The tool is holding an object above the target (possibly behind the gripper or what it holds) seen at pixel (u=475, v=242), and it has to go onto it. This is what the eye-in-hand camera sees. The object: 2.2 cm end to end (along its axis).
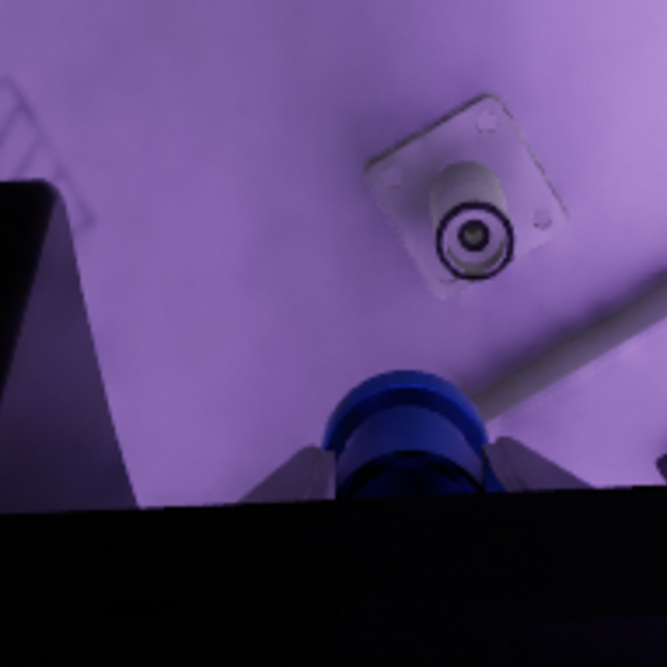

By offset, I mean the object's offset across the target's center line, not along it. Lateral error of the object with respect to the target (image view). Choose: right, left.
Left
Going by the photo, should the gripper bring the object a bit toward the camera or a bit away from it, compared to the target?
A bit toward the camera, 6.1 mm.
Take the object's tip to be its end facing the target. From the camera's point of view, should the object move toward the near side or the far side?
Toward the near side.
